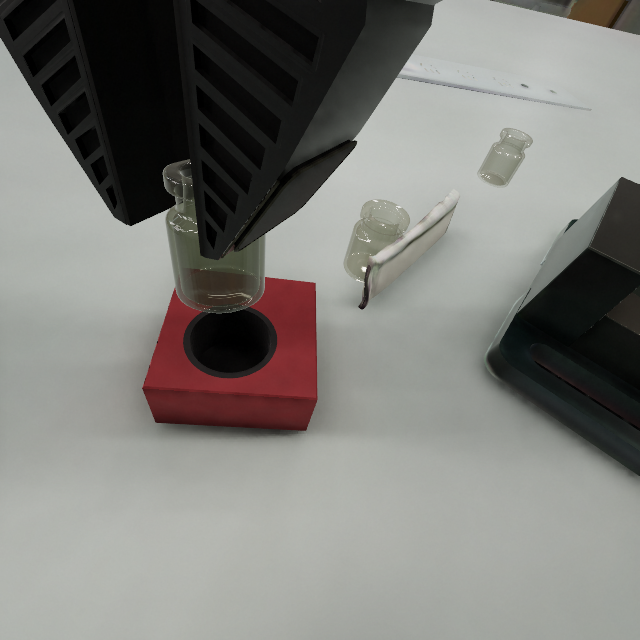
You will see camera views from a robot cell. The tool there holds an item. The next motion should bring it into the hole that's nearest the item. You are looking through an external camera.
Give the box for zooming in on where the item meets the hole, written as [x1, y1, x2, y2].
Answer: [80, 240, 310, 470]
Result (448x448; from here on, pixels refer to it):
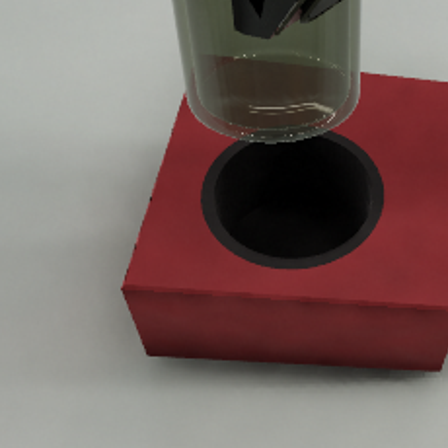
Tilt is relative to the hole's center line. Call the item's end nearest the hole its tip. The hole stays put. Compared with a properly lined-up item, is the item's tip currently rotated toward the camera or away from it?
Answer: The tip is rotated 13.4° toward the camera.
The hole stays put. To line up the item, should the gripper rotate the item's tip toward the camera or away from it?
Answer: Rotate the tip 13.4° away from the camera.
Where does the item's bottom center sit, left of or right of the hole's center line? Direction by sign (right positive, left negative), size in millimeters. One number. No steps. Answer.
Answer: -2.3
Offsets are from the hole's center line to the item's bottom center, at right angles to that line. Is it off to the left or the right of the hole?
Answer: left
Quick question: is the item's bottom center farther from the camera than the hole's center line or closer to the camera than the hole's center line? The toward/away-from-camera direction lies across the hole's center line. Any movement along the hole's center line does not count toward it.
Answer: farther
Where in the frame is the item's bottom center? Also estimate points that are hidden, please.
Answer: (275, 95)
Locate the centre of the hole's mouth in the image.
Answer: (295, 191)
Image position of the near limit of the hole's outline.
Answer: (297, 258)
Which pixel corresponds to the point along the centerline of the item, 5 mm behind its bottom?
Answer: (273, 61)
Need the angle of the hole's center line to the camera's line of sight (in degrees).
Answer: 35.9°
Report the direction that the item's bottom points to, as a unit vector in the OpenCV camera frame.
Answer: [-0.11, 0.79, 0.60]
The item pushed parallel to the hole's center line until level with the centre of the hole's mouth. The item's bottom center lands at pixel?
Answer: (278, 174)
